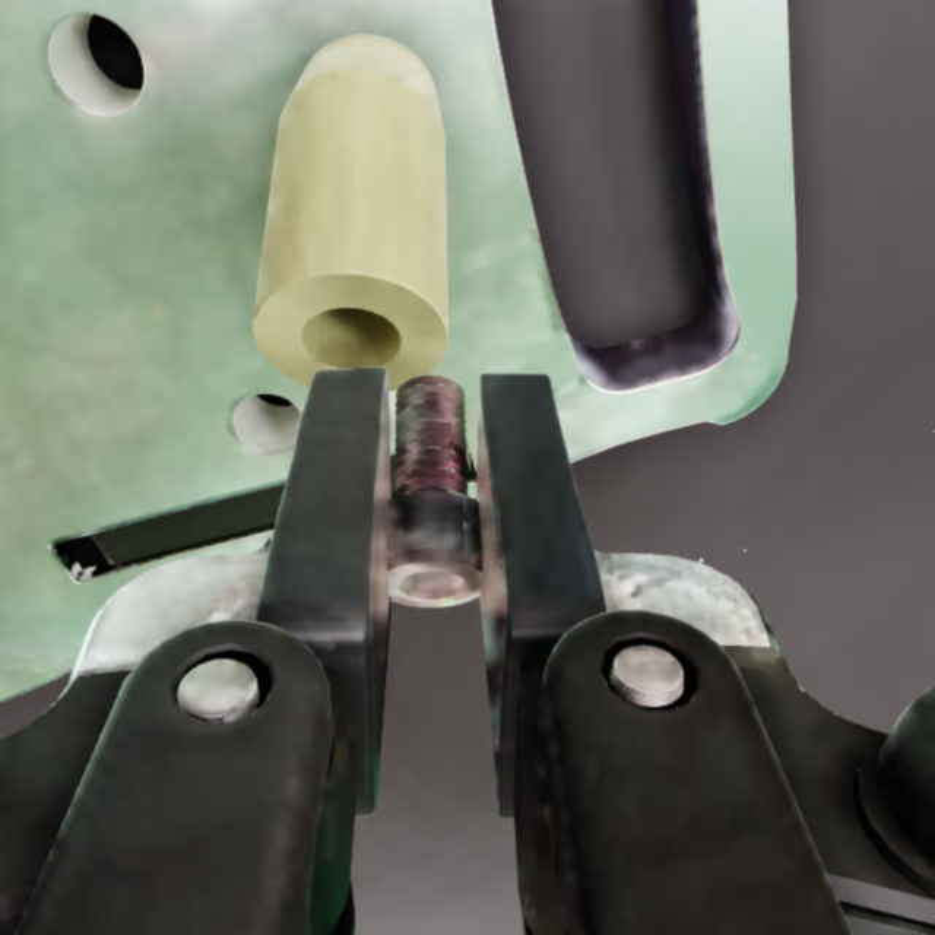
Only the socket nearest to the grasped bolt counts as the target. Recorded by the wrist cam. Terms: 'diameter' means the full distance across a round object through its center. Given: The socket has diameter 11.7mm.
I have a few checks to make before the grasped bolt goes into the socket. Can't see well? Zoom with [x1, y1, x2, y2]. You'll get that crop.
[140, 130, 650, 640]
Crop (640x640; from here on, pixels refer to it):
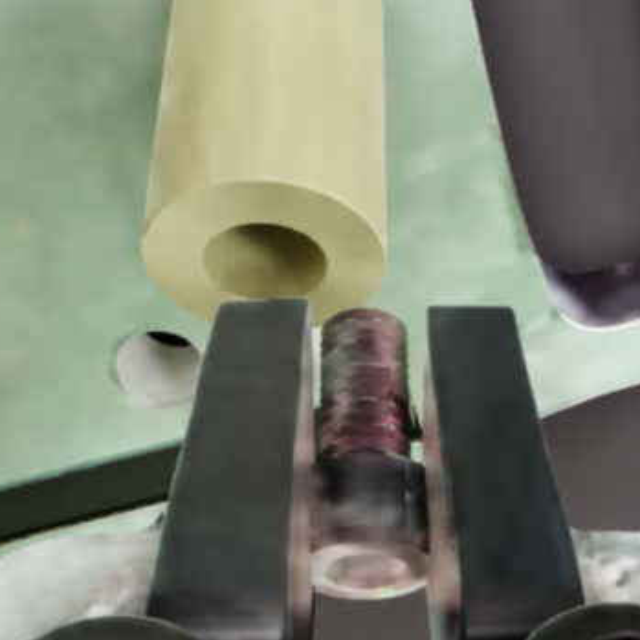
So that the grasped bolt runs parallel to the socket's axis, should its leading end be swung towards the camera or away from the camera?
towards
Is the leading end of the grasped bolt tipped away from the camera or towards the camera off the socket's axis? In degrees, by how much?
away, 2°
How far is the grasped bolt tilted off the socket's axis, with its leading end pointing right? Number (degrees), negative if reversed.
0
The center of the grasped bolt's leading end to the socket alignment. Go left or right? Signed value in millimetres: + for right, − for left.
-9
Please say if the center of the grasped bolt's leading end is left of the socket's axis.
no
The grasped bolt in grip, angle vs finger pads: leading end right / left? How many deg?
right, 1°
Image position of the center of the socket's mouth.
(265, 264)
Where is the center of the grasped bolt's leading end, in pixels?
(364, 335)
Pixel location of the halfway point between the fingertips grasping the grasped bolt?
(362, 401)
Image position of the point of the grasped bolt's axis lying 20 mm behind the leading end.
(366, 531)
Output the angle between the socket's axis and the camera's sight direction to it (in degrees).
52°
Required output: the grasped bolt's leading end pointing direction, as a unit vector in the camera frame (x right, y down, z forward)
[-0.03, -0.85, 0.53]
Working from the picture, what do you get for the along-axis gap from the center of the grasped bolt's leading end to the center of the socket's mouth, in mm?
8 mm
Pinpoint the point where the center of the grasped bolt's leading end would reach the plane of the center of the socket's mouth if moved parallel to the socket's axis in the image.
(363, 265)
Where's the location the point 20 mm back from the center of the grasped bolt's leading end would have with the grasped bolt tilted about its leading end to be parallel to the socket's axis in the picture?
(364, 536)
